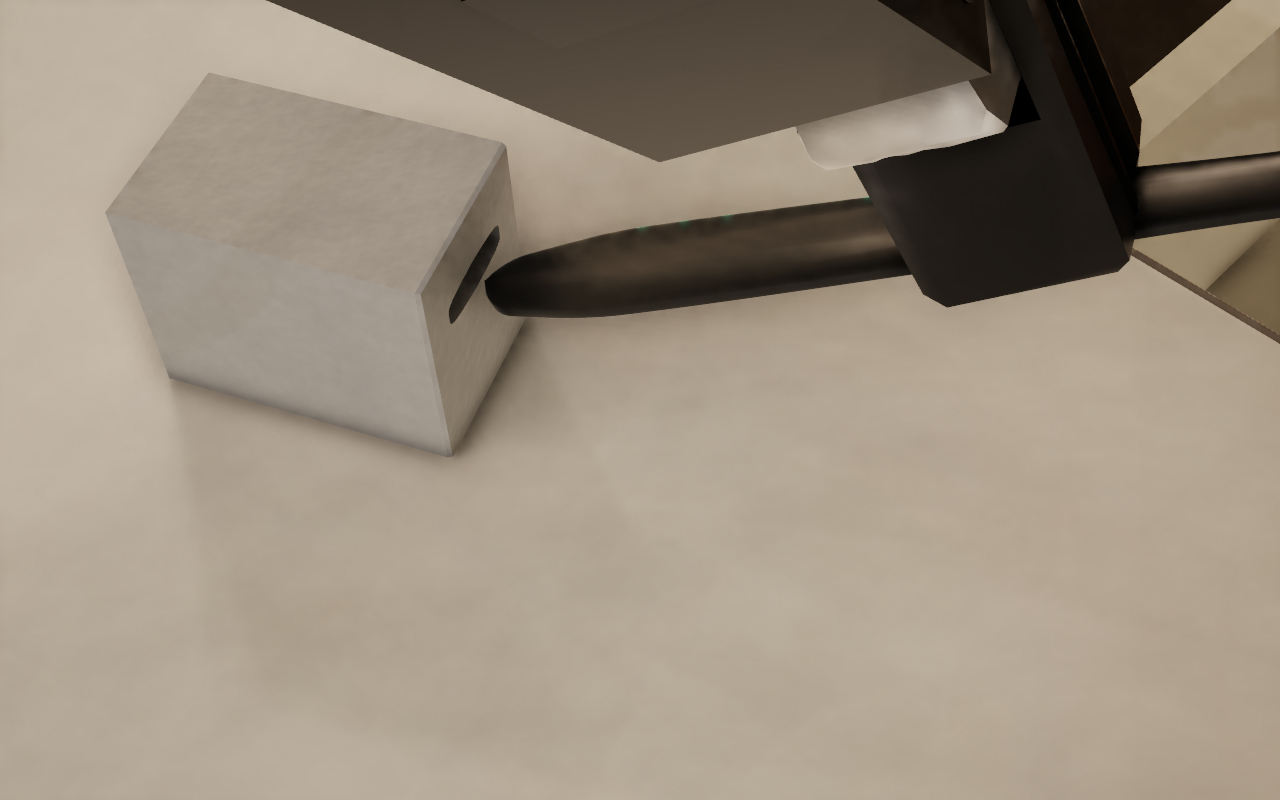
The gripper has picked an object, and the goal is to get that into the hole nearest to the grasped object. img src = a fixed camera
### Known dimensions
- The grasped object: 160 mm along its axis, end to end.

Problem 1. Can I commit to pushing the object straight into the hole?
Not yet. Tilt the object's back end 19.2 degrees toward the bottom of the picture and 14.0 degrees away from the viewer, pivoting on its leading end. Shift the object 1.3 mm toward the top of the picture and 1.4 mm toward the viewer. Then guide it straight in.
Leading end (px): (489, 289)
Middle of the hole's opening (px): (474, 274)
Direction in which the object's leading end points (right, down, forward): [-0.89, 0.09, 0.45]
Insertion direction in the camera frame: [-0.94, -0.25, 0.24]
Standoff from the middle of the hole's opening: 1.7 mm
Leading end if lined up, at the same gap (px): (488, 277)
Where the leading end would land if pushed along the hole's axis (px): (476, 286)
